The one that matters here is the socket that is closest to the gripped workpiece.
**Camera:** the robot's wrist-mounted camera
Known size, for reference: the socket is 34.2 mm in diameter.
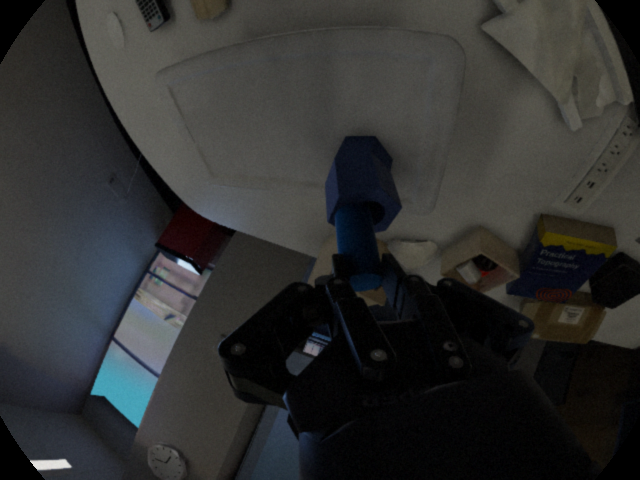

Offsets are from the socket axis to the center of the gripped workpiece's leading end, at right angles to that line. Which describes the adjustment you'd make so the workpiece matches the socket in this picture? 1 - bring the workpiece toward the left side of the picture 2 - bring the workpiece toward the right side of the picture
2
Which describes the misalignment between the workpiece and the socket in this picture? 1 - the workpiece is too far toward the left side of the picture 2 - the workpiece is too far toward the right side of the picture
1
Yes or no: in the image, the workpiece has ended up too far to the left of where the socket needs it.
Yes
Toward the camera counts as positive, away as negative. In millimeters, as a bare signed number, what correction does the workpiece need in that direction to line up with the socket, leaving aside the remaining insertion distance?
-3.8
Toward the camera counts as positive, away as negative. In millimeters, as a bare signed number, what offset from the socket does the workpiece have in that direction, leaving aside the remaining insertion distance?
3.8
